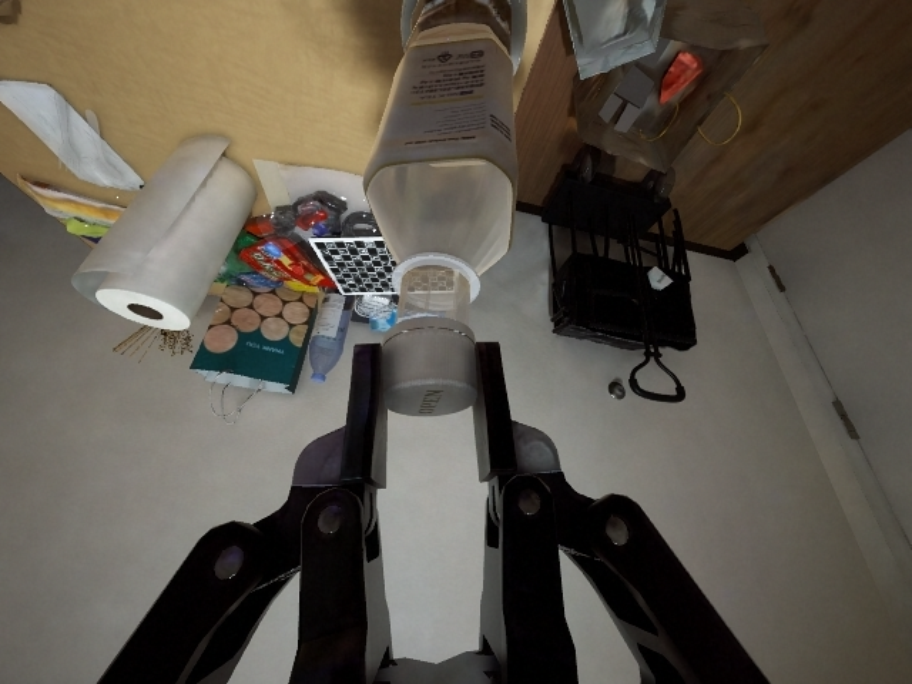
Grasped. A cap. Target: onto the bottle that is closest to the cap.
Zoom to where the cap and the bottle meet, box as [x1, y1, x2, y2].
[320, 270, 490, 440]
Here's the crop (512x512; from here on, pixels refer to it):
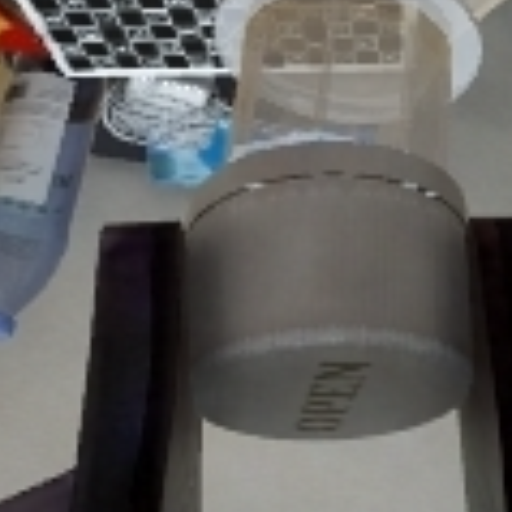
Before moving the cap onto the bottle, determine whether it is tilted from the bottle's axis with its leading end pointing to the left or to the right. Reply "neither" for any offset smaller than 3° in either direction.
Left
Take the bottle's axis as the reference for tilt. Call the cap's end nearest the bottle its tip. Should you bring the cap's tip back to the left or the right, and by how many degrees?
The right, 6°
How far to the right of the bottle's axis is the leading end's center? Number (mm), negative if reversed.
-0.1
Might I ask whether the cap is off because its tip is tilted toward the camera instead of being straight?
No
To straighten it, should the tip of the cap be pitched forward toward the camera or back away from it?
The tip should be pitched forward toward the camera.
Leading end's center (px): [328, 219]
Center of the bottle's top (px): [332, 190]
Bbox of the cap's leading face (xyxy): [186, 139, 465, 281]
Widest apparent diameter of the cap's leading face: 280 px
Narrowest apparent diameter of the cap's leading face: 141 px
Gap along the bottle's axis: 3.7 mm
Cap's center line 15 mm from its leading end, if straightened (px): [313, 346]
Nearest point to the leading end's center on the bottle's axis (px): [328, 218]
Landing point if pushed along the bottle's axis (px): [331, 191]
